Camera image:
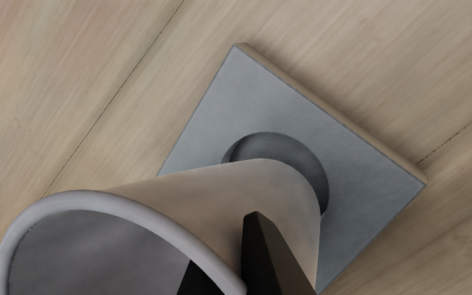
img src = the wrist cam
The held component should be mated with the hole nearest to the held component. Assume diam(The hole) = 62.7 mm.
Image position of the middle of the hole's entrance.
(270, 188)

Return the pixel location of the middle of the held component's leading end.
(268, 208)

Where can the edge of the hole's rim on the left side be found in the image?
(217, 180)

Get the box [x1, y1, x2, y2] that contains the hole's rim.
[217, 131, 329, 241]

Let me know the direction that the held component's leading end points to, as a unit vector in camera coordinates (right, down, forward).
[0.42, -0.25, 0.87]

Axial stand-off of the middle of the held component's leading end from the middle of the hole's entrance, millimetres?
7 mm

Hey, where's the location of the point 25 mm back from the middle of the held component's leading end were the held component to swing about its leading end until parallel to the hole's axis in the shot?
(253, 228)

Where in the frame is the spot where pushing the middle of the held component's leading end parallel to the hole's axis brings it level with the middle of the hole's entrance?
(272, 203)

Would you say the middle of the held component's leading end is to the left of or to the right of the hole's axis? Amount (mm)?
1 mm right

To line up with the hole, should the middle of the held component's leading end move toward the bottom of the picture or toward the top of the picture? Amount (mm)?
9 mm up

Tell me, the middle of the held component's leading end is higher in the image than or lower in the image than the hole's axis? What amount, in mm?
9 mm lower
